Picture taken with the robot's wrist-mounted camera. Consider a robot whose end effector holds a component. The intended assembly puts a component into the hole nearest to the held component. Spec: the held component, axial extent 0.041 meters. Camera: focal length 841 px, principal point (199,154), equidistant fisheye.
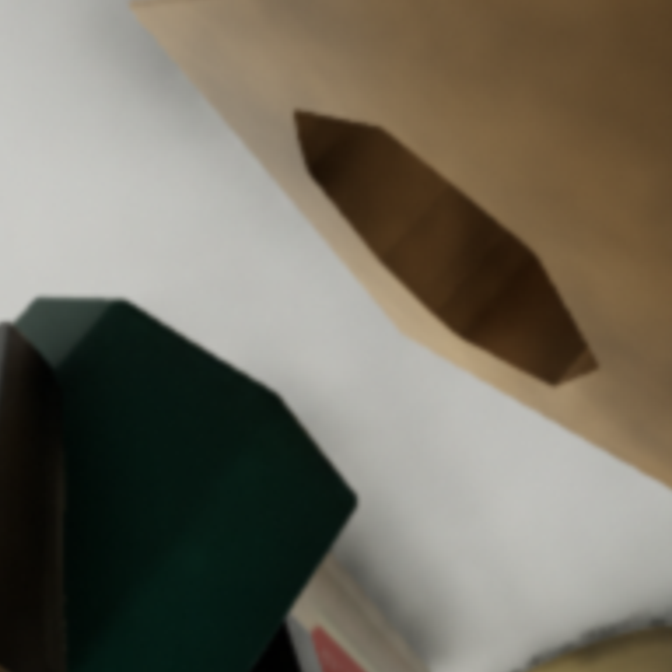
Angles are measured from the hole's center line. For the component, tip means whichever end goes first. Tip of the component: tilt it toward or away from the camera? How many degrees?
Toward, 23°
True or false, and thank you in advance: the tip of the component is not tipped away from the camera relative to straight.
False
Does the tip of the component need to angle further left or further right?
Further right
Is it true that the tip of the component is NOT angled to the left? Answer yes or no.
no
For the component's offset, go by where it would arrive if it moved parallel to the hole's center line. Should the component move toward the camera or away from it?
toward
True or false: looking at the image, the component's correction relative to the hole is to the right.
True
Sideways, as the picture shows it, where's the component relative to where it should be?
Too far left
